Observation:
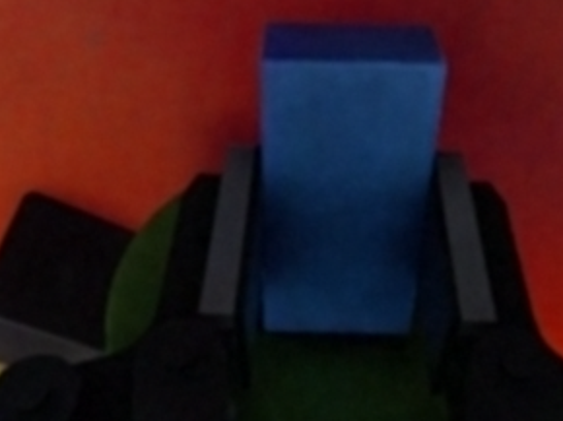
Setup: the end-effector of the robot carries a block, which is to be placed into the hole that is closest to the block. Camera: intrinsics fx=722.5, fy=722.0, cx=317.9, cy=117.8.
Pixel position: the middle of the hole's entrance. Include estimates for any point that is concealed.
[331, 306]
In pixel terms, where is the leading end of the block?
[335, 307]
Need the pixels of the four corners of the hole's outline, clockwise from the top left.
[262, 264], [402, 283], [406, 351], [253, 331]
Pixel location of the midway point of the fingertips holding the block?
[341, 206]
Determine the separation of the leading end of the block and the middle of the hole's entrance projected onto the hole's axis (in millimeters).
3.3
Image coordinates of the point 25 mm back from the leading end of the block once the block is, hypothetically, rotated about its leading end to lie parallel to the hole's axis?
[359, 227]
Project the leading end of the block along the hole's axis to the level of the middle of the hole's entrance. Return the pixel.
[332, 316]
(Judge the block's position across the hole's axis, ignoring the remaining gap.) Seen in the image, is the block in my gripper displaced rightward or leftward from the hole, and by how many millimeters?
Rightward, 0.8 mm
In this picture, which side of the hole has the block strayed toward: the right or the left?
It has strayed toward the right.
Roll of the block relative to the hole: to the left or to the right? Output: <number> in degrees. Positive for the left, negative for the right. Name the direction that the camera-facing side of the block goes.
-1
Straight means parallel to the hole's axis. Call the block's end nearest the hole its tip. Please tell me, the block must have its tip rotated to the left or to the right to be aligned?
To the left.
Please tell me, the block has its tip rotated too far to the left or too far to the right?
Too far to the right.
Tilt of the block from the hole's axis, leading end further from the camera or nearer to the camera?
Nearer
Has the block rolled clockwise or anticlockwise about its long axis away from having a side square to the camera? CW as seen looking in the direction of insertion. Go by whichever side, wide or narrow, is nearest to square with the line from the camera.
Anticlockwise
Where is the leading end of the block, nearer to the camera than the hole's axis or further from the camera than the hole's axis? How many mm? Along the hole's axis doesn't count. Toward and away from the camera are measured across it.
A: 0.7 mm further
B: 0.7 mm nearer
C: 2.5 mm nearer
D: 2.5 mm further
C
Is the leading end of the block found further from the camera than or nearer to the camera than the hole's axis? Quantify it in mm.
2.5 mm nearer
